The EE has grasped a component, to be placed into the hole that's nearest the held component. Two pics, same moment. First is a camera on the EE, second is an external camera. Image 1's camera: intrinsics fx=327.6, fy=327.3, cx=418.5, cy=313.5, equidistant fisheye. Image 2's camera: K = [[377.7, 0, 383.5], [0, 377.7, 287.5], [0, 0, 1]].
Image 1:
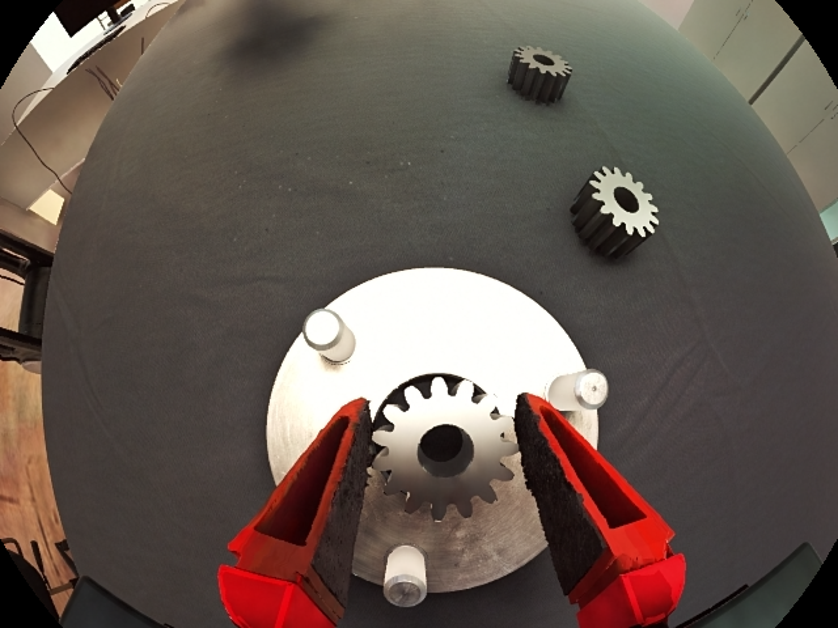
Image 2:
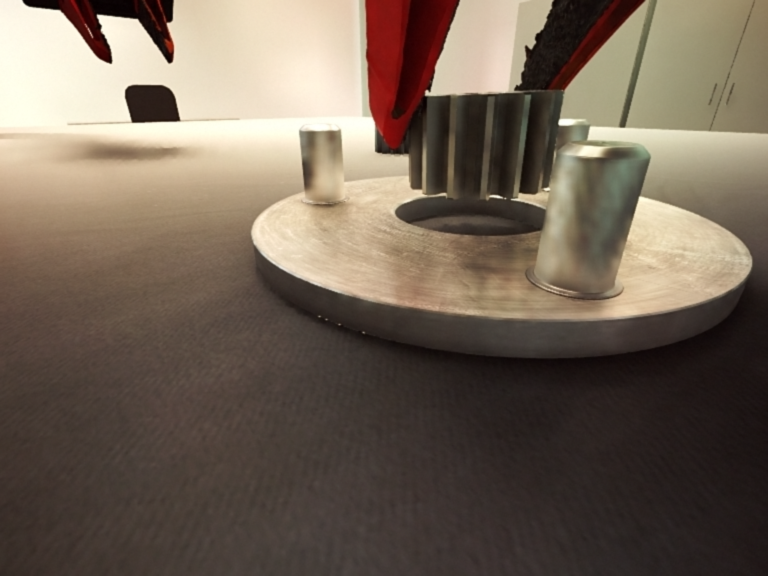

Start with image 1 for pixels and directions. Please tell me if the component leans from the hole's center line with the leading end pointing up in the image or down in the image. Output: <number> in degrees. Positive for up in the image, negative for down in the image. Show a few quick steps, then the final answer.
Leading end at [441, 441]
20 mm back along its center line: [444, 449]
If it were straight, that would be at [447, 448]
The difference has a component of 0.6 px down in the image
At about 3.3 px/mm, that's 0.6 / 3.3 = 0.2 mm
Its rear end leans asin(0.2 / 20) = 1° that way, so its leading end points up in the image
Final answer: 1

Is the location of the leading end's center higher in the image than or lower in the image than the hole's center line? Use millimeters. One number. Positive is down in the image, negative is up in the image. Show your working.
Leading end at [441, 441], hole at [438, 438]
Gap along the axis ≈ 8.7 mm
Pushed straight in, it lands at [439, 438]
Its miss has a component of 0.4 px down in the image
Scale that way ≈ 2.57 px/mm
Offset = 0.4 / 2.57 = 0.2 mm
Final answer: 0.2

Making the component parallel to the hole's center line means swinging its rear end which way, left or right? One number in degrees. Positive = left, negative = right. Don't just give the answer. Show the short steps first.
Leading end at [441, 441]
20 mm back along its center line: [444, 449]
If it were straight, that would be at [447, 448]
The difference has a component of 2.7 px left
At about 3.41 px/mm, that's 2.7 / 3.41 = 0.8 mm
Its rear end leans asin(0.8 / 20) = 2° that way, so its leading end points right
Final answer: -2
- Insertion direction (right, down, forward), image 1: [-0.02, 0.27, 0.96]
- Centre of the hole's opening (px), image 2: [472, 210]
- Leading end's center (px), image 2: [476, 183]
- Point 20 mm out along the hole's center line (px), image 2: [478, 145]
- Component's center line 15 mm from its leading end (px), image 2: [479, 132]
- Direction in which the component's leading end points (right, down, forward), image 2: [0.04, 0.89, 0.46]
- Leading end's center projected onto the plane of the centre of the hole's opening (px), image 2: [473, 210]
